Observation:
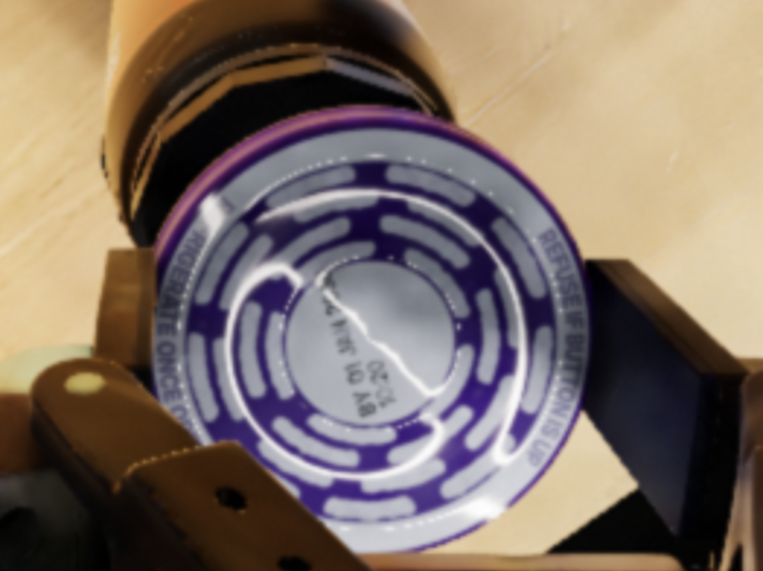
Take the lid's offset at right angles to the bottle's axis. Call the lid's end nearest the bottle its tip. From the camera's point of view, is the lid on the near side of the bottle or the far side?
The far side.

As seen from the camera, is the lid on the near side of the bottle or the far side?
far

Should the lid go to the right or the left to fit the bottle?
It should go to the left.

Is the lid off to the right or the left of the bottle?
It's off to the right.

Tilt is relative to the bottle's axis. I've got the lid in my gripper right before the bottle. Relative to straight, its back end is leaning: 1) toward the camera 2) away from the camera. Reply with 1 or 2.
1

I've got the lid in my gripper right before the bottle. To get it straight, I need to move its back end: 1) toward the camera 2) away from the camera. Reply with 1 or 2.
2
